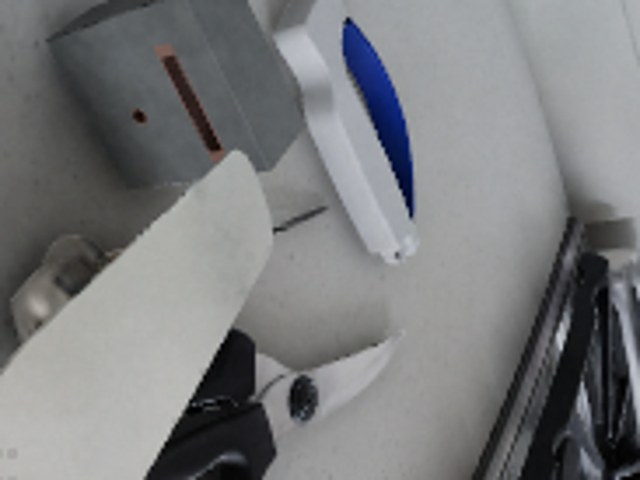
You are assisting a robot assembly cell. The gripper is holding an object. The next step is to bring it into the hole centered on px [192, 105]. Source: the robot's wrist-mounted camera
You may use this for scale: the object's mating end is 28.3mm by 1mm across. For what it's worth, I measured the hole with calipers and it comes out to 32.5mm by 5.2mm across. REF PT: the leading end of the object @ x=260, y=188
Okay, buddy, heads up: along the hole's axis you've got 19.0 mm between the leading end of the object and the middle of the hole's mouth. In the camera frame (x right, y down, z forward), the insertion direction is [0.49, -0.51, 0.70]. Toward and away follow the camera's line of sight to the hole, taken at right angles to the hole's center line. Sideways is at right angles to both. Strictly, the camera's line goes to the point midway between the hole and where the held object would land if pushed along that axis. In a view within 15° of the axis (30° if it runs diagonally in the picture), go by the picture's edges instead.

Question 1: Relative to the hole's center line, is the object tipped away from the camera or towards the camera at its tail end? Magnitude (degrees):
24 deg towards
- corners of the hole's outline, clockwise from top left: x=160, y=58, x=174, y=54, x=222, y=150, x=209, y=152
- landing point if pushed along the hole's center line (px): x=289, y=149
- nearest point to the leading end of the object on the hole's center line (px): x=157, y=139
